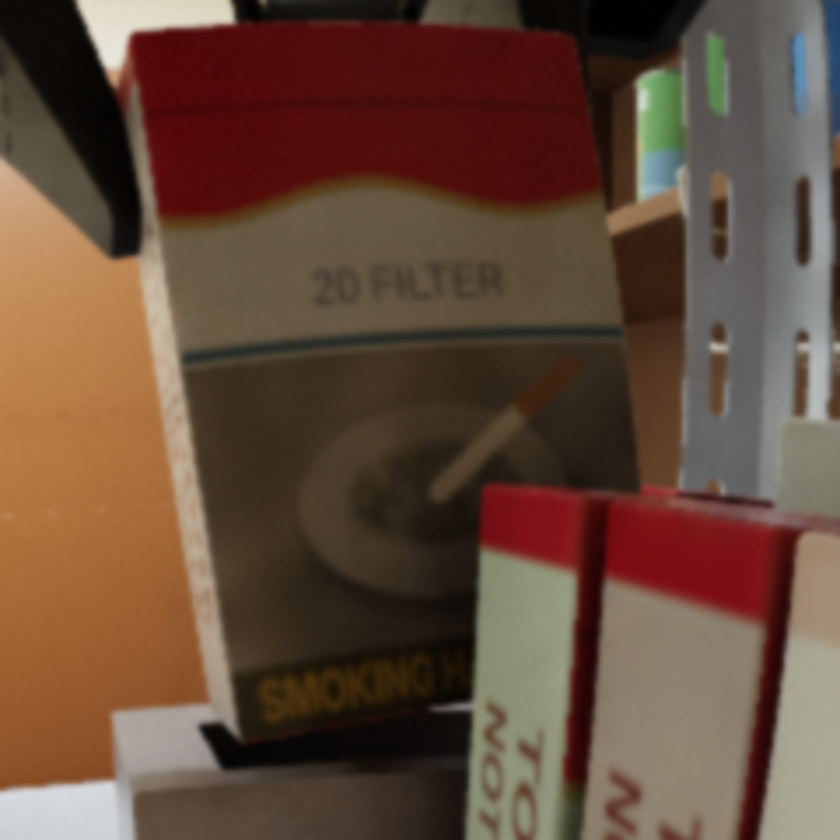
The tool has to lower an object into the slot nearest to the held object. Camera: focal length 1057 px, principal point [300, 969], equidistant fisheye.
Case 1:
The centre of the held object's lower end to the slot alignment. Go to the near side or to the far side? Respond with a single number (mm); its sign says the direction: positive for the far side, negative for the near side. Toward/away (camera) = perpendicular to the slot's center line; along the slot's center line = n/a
3.5
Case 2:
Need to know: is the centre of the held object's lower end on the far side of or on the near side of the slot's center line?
near side
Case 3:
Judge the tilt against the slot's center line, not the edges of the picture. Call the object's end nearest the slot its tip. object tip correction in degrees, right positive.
-8
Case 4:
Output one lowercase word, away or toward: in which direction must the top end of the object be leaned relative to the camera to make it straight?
toward
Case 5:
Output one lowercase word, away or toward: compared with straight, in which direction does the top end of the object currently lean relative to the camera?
away
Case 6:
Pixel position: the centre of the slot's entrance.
[415, 732]
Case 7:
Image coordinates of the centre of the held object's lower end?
[431, 692]
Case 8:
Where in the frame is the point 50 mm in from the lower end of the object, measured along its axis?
[383, 314]
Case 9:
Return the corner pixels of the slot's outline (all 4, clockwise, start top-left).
[196, 723], [562, 706], [638, 749], [222, 770]
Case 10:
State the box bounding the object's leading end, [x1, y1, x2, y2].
[210, 654, 657, 746]
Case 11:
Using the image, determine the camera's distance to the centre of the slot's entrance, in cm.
14.5 cm
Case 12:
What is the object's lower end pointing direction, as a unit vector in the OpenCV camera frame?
[0.14, 0.90, 0.42]
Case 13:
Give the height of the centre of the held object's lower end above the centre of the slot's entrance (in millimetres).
6.6 mm
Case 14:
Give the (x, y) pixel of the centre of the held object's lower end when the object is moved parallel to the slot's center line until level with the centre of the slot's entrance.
[429, 740]
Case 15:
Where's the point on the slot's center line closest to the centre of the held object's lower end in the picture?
[416, 686]
